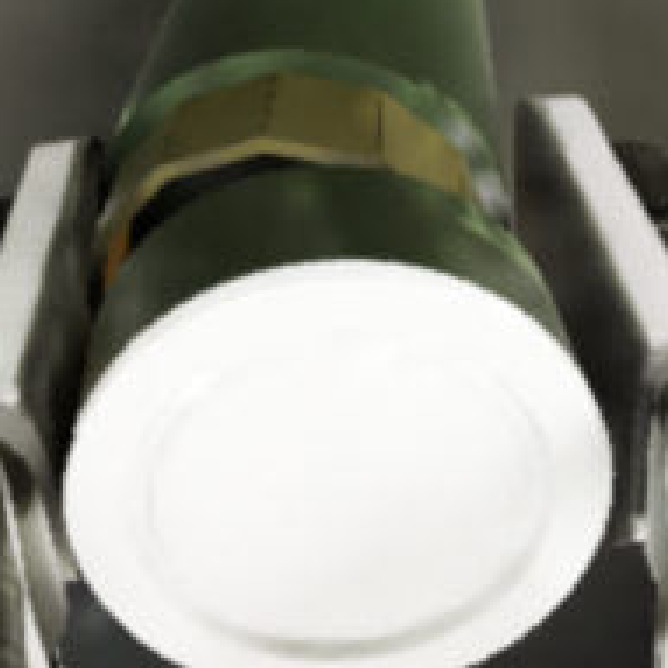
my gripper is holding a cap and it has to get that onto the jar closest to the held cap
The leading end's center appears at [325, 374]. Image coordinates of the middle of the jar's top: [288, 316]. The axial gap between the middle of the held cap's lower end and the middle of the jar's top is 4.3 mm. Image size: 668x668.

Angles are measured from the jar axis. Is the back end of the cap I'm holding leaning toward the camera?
Yes.

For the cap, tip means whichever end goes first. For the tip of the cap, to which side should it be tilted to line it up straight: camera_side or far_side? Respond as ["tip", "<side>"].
["tip", "camera_side"]

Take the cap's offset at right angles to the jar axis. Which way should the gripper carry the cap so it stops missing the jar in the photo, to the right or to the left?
It should carry it to the left.

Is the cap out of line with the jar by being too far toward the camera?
No

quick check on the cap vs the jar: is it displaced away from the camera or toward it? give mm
away from the camera, 1.9 mm

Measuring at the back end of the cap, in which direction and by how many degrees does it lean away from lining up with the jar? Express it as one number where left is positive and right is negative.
-8°
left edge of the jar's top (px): [82, 286]
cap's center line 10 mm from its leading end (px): [335, 460]
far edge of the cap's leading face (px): [303, 555]
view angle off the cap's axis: 39°
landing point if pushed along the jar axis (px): [329, 339]
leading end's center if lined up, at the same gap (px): [282, 351]
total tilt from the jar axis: 10°
